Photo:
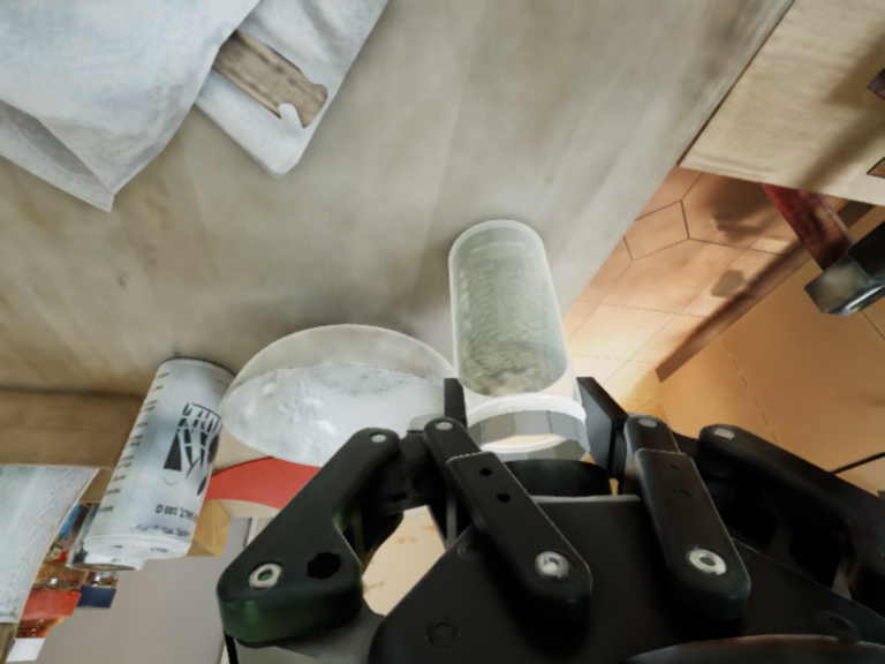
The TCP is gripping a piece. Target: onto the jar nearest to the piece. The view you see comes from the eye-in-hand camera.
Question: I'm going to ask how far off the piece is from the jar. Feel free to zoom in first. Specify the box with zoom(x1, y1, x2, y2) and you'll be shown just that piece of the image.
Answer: zoom(360, 360, 630, 630)
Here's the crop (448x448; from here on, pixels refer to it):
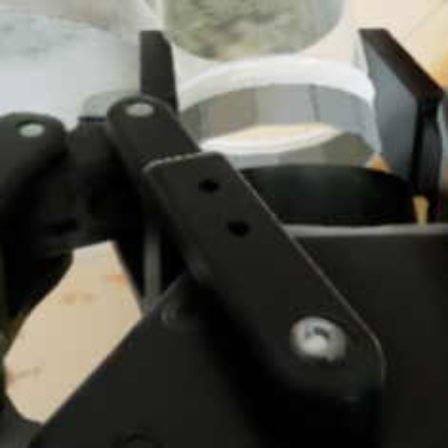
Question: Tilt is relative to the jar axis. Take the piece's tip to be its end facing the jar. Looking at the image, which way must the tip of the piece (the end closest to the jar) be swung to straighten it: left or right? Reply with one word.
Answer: left
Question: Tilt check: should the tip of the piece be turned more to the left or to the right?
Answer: left
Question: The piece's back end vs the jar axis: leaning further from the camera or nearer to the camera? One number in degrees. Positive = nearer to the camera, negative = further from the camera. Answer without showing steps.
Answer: -3
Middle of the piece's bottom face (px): (282, 199)
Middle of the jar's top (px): (273, 163)
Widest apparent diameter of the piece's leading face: 250 px
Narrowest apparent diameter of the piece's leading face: 62 px
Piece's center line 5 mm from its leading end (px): (285, 224)
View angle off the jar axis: 71°
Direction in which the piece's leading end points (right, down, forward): [-0.01, -0.84, 0.55]
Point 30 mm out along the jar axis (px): (297, 320)
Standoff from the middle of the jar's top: 7.8 mm
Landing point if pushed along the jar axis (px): (277, 162)
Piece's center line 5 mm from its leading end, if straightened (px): (286, 224)
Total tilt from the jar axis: 3°
